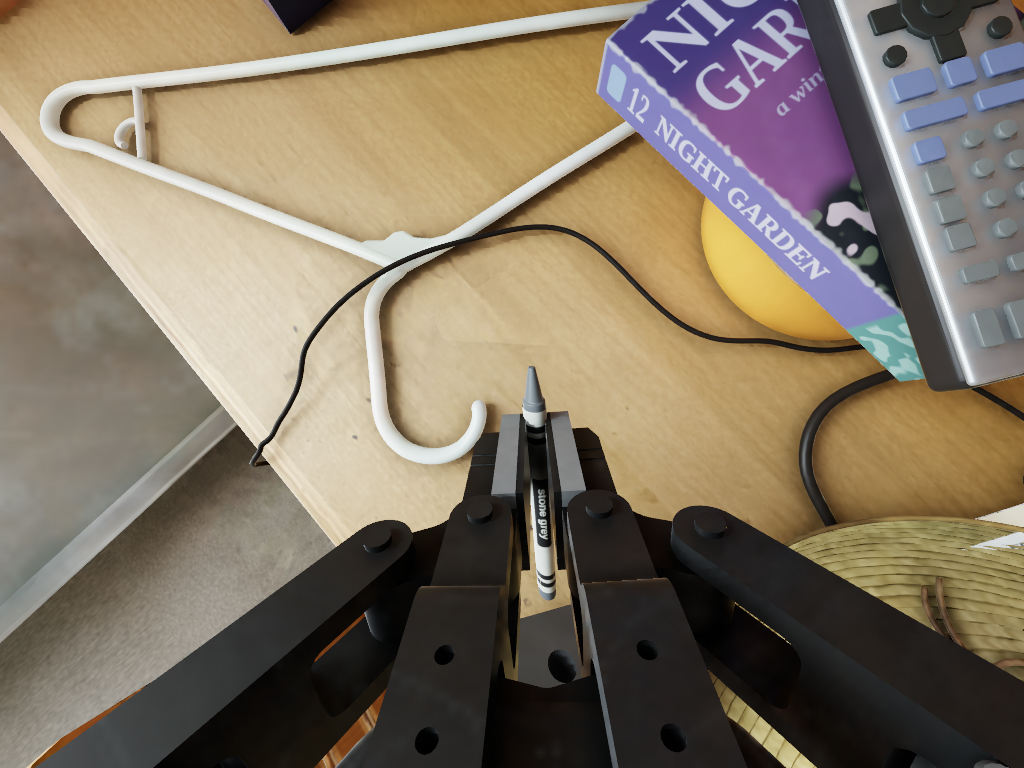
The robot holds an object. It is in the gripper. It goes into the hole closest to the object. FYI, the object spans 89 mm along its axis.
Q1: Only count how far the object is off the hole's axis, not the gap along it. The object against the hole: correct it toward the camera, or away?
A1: toward the camera
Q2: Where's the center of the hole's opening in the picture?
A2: [562, 665]
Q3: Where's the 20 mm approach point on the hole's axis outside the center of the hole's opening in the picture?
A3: [559, 624]
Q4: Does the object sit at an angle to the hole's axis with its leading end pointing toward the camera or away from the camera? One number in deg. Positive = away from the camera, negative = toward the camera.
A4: 6
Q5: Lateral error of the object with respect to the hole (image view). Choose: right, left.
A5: Left
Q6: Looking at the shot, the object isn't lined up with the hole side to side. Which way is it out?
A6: Left
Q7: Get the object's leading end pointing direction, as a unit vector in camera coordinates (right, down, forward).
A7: [0.09, 0.88, 0.47]
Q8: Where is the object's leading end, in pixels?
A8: [547, 592]
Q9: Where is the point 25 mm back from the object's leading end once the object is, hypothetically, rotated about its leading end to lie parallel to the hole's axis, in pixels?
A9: [543, 535]
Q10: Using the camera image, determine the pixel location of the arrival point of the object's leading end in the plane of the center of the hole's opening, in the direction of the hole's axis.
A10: [550, 641]
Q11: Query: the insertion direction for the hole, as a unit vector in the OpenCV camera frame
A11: [0.08, 0.93, 0.37]
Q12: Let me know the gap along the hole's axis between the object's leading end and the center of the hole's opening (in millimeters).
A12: 25
